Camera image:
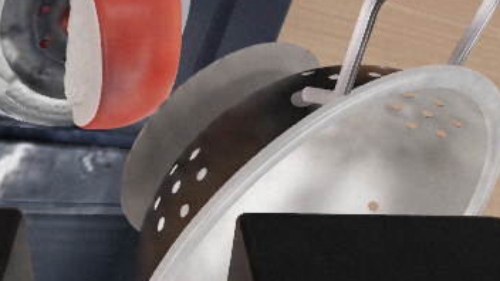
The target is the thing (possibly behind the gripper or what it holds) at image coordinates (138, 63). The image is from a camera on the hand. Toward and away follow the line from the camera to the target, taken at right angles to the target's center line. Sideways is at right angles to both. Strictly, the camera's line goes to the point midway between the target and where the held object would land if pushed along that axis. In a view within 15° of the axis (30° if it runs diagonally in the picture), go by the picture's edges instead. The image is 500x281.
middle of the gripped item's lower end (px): (228, 143)
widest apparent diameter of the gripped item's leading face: 247 px
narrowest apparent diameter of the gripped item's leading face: 140 px
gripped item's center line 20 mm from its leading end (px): (279, 202)
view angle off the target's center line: 38°
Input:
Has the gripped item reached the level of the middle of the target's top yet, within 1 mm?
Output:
no
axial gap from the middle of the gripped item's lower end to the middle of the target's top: 40.2 mm
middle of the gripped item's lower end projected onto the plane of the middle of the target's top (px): (148, 75)
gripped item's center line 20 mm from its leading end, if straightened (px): (280, 188)
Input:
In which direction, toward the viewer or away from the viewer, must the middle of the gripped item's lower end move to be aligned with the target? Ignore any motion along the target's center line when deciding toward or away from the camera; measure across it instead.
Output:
toward
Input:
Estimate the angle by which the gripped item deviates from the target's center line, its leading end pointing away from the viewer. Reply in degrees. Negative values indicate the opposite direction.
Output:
-9
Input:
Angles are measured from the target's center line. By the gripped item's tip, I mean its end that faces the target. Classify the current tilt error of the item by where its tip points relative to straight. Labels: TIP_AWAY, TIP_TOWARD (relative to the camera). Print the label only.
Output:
TIP_TOWARD
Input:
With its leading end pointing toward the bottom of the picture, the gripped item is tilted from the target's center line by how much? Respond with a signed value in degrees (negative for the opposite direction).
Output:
-7
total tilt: 12°
